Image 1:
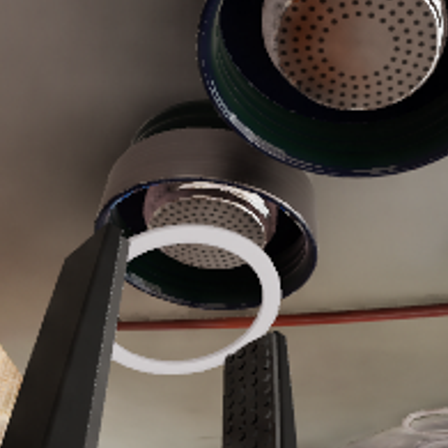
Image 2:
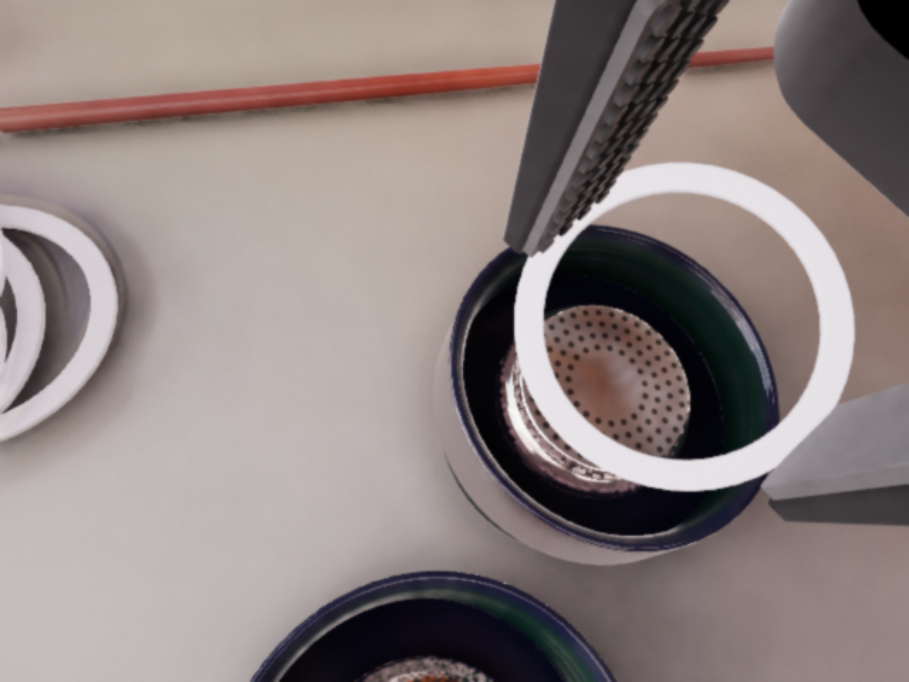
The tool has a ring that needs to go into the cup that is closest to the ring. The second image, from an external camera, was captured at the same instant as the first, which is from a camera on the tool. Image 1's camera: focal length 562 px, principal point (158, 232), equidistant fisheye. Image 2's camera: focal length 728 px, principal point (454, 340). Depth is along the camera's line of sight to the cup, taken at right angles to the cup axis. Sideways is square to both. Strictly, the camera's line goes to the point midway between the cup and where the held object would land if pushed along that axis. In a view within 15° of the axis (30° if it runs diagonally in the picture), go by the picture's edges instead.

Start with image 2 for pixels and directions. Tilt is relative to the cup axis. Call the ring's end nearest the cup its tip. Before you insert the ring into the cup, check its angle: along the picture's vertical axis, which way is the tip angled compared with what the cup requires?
Up
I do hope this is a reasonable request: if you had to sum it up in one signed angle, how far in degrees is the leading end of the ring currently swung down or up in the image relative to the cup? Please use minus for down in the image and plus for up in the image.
+2°
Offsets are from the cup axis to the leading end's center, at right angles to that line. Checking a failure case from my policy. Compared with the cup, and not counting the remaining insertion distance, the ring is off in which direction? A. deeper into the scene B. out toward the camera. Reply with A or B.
A
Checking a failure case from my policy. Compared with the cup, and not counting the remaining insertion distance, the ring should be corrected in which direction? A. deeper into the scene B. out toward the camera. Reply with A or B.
B
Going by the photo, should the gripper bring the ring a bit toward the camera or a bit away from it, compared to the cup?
A bit toward the camera, 6 mm.
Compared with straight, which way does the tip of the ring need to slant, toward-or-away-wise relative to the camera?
Toward the camera
